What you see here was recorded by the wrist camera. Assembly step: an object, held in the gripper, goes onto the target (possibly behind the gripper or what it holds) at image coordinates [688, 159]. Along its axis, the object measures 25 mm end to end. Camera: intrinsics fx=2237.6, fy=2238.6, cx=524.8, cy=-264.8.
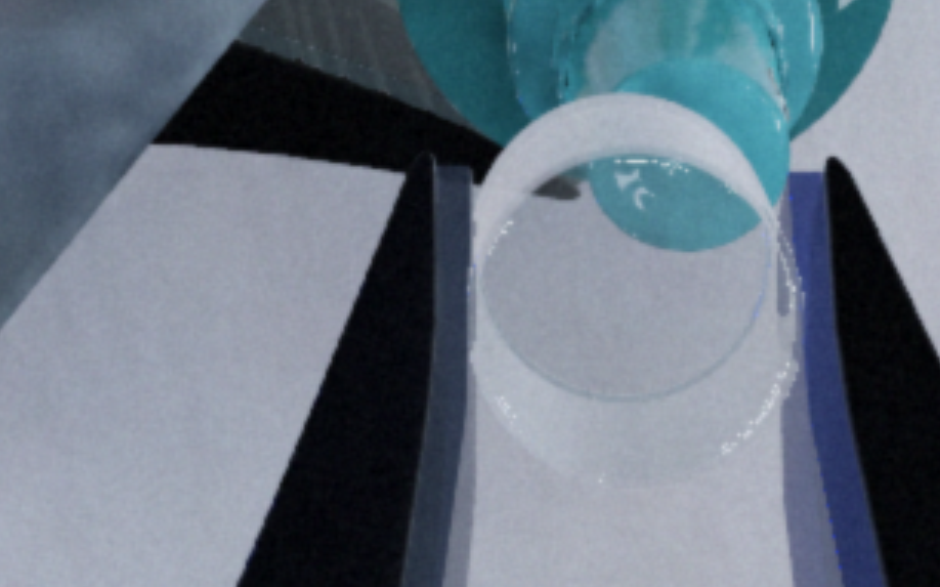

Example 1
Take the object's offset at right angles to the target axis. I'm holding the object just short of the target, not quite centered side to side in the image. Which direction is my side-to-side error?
Leftward.
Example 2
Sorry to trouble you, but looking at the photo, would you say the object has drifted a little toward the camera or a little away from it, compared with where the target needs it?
away
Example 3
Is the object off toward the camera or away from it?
away
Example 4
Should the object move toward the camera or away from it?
toward
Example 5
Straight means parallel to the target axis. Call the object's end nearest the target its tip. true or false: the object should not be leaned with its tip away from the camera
true
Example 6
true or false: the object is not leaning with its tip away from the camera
false
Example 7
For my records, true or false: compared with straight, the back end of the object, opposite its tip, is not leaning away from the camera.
True
